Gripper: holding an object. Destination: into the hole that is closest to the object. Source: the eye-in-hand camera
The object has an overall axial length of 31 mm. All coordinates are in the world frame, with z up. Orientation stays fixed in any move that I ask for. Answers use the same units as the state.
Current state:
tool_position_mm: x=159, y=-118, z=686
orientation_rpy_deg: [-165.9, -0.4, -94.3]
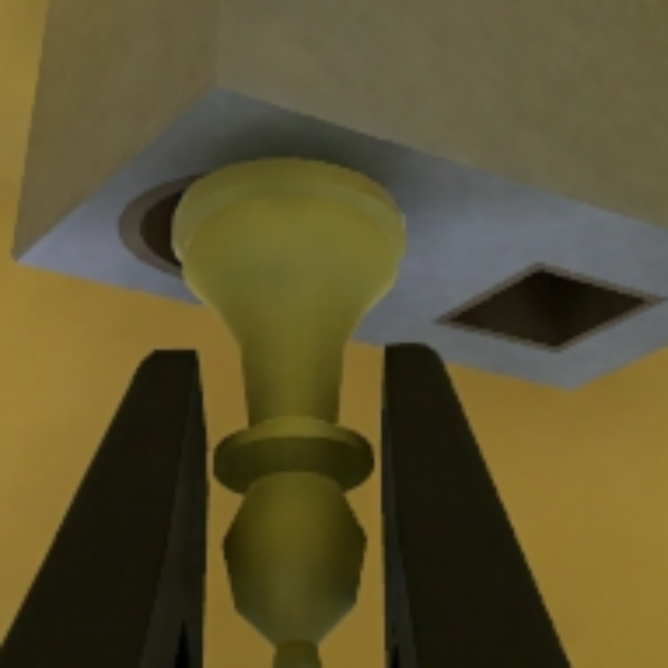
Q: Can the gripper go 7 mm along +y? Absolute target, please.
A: x=159, y=-111, z=686
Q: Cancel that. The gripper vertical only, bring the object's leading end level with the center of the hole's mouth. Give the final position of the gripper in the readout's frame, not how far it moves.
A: x=159, y=-118, z=683
